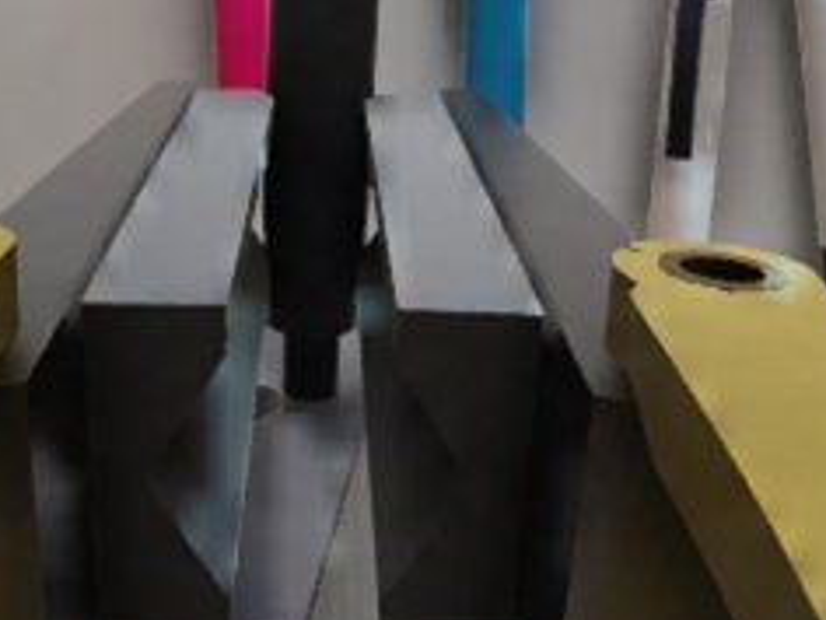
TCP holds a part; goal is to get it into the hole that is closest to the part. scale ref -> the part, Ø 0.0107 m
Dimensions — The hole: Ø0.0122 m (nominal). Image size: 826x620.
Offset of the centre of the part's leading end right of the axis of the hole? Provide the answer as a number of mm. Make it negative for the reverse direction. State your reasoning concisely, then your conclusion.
Leading end at (310,390), hole at (225,404)
Gap along the axis ≈ 0.8 mm
Pushed straight in, it lands at (310,398)
Its miss has a component of 84.9 px right
Scale that way ≈ 9.4 px/mm
Offset = 84.9 / 9.4 = 9.0 mm
Answer: +9.0
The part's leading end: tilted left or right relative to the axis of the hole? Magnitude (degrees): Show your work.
Leading end at (310,390)
30 mm back along its center line: (319,109)
If it were straight, that would be at (294,109)
The difference has a component of 24.8 px right
At about 10.13 px/mm, that's 24.8 / 10.13 = 2.4 mm
Its rear end leans asin(2.4 / 30) = 5° that way, so its leading end points left
Answer: Left, 5°
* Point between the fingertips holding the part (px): (315,193)
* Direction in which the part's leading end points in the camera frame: [-0.06, 0.89, 0.44]
